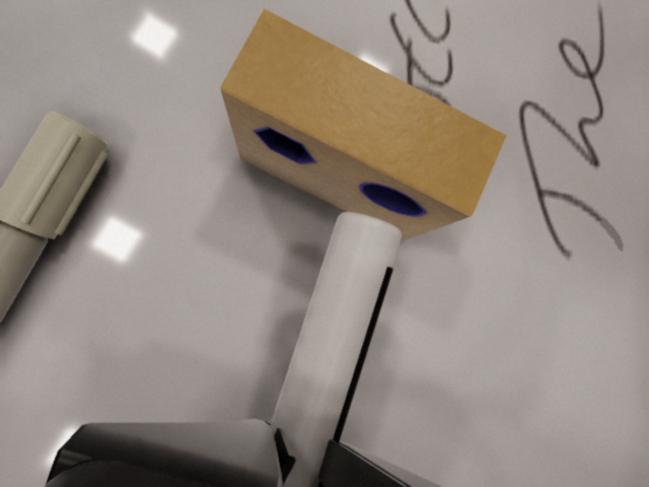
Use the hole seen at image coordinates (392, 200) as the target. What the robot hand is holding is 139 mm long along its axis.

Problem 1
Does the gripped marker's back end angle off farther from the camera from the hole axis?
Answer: Yes
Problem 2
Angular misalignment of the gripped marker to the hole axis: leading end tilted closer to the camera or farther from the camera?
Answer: Closer
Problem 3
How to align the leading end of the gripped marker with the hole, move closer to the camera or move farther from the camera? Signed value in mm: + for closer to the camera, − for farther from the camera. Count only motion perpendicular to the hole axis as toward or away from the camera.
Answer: -15
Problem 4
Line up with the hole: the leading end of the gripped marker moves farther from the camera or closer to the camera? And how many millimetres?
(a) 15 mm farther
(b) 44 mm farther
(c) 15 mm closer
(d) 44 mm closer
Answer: a
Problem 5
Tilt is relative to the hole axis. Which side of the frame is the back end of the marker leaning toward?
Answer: Right
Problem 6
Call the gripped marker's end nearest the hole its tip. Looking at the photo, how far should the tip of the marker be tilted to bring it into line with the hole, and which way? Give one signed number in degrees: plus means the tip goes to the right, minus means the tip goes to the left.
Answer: 7°
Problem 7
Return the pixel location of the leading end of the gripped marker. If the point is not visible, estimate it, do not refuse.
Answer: (371, 220)
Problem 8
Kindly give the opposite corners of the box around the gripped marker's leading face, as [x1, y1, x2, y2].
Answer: [340, 209, 402, 231]
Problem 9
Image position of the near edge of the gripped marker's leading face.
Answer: (373, 216)
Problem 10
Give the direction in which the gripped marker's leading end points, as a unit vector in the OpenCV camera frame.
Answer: [0.31, -0.95, 0.05]
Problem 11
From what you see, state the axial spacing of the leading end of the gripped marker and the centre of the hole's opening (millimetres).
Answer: 12 mm
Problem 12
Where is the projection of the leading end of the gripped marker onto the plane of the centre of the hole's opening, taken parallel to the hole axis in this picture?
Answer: (390, 180)
